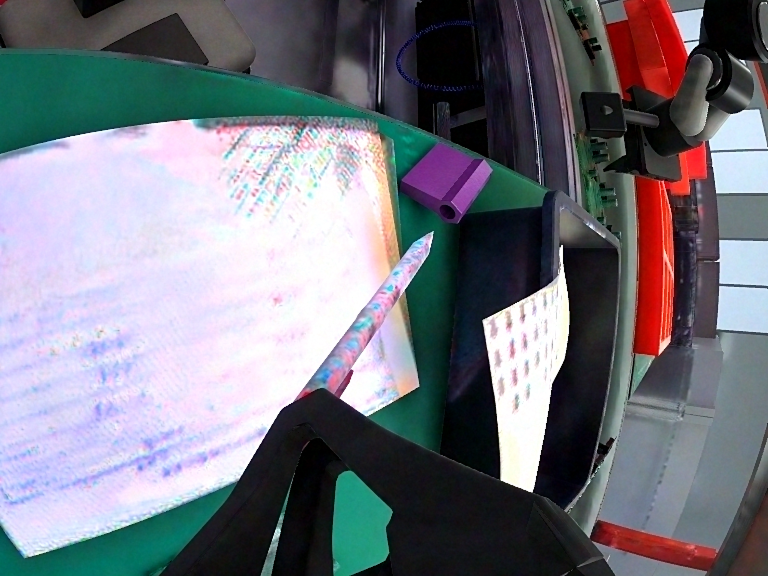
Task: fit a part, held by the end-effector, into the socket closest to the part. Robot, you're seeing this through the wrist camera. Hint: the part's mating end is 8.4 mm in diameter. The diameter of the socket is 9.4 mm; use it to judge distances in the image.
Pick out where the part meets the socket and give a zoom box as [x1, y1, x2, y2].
[360, 160, 500, 300]
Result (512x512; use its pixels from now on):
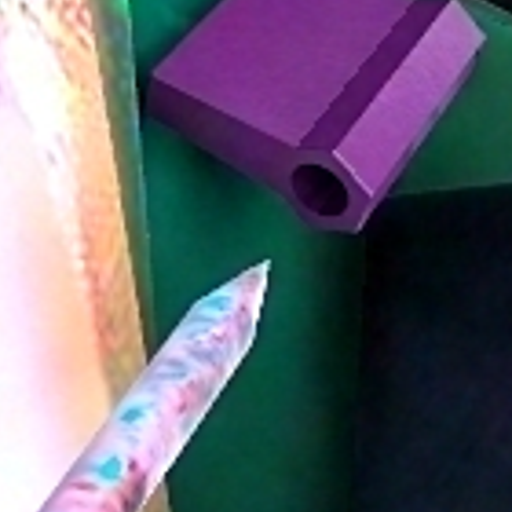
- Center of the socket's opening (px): [319, 190]
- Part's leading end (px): [267, 262]
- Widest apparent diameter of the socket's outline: 66 px
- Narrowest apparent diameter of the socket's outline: 43 px
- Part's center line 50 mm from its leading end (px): [101, 497]
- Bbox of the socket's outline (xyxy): [290, 163, 349, 216]
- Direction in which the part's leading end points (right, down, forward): [0.44, -0.59, 0.67]
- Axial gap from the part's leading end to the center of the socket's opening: 21.8 mm
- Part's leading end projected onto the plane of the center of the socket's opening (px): [340, 165]
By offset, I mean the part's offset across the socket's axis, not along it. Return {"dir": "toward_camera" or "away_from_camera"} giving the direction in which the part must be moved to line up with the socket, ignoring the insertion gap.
{"dir": "away_from_camera"}
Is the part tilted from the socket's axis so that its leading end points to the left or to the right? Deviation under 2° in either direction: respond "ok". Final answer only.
ok
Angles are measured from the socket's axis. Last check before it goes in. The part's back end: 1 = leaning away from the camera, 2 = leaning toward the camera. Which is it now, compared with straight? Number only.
2
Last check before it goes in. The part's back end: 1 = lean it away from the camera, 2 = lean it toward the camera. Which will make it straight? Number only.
1
